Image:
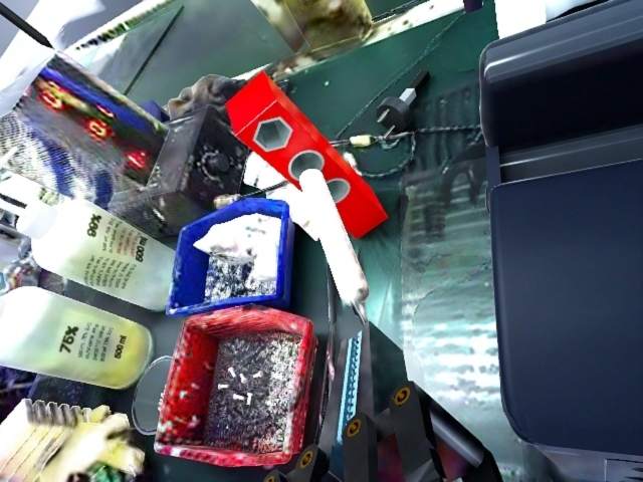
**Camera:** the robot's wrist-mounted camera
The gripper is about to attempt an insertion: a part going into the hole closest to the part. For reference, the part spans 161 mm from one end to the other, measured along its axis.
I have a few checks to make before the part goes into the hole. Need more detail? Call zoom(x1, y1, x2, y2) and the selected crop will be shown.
zoom(250, 140, 370, 260)
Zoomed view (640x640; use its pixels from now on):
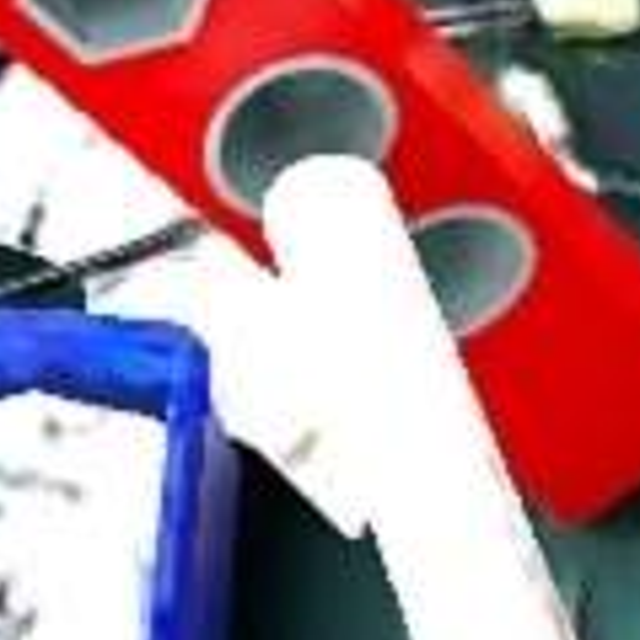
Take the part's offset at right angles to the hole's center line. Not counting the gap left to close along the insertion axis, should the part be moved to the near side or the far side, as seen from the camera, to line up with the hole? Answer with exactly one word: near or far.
near
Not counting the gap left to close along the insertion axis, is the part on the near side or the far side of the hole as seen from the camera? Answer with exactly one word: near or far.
far
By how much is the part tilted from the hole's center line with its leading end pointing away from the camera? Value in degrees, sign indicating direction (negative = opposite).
1
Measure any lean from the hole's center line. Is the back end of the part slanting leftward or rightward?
It slants leftward.
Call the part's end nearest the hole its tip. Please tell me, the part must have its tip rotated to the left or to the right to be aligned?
To the left.
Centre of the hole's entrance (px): (299, 141)
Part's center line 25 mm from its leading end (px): (369, 318)
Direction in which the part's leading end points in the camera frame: [-0.27, -0.72, 0.64]
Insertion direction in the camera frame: [-0.30, -0.72, 0.62]
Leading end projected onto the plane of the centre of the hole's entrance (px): (302, 157)
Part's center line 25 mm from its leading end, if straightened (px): (375, 319)
